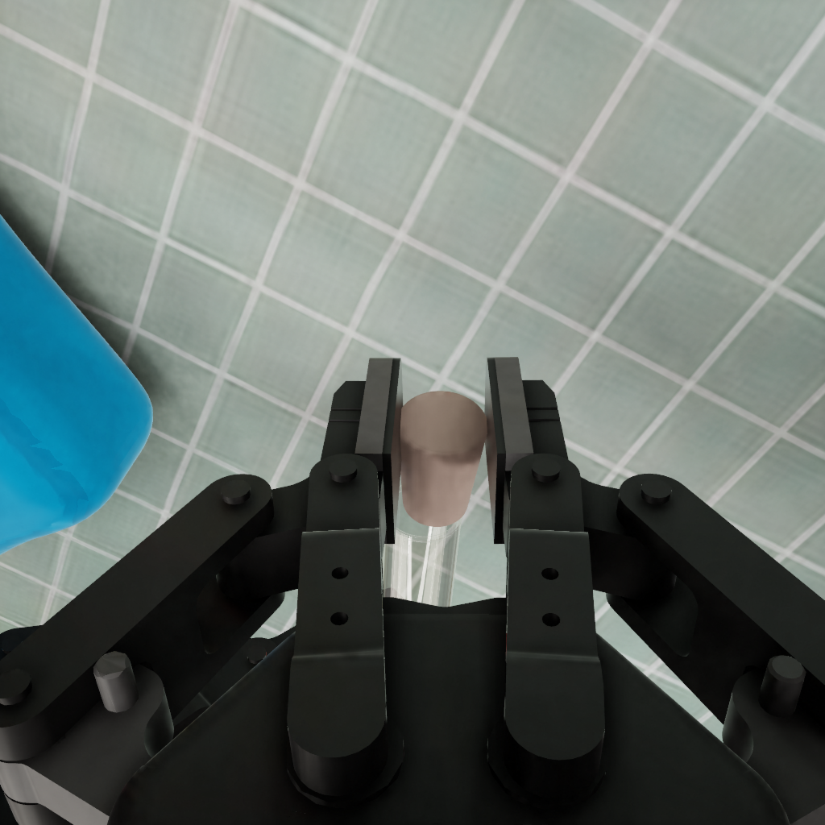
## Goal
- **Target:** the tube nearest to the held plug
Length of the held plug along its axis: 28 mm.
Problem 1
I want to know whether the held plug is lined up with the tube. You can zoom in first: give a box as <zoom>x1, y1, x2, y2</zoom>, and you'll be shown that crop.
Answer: <zoom>360, 390, 560, 590</zoom>
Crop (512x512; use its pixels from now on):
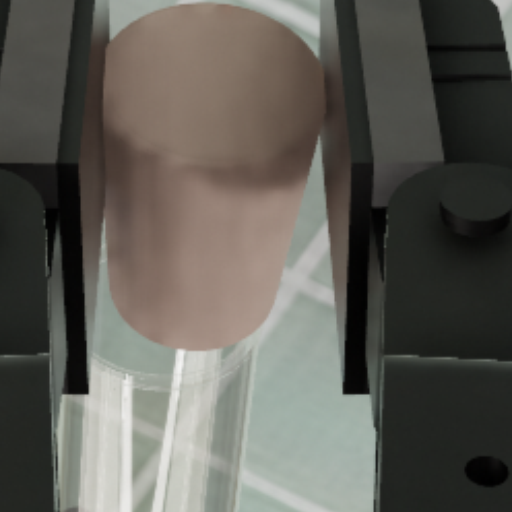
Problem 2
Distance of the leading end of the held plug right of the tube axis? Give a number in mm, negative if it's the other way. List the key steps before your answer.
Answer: Leading end at (192, 287), tube at (159, 306)
Gap along the axis ≈ 2.4 mm
Pushed straight in, it lands at (190, 306)
Its miss has a component of 31.0 px right
Scale that way ≈ 10.81 px/mm
Offset = 31.0 / 10.81 = 2.9 mm
Answer: 2.9
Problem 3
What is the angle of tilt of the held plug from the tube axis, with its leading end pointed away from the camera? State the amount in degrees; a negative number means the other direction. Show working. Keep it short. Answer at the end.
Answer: Leading end at (192, 287)
20 mm back along its center line: (206, 140)
If it were straight, that would be at (207, 122)
The difference has a component of 17.2 px toward the camera
At about 7.53 px/mm, that's 17.2 / 7.53 = 2.3 mm
Its back end leans asin(2.3 / 20) = 7° that way, so its leading end points away from the camera
Answer: 7
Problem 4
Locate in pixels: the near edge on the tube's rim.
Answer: (153, 372)
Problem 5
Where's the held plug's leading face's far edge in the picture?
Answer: (197, 223)
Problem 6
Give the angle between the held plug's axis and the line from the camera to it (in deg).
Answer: 39 degrees
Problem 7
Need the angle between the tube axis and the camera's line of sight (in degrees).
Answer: 45 degrees
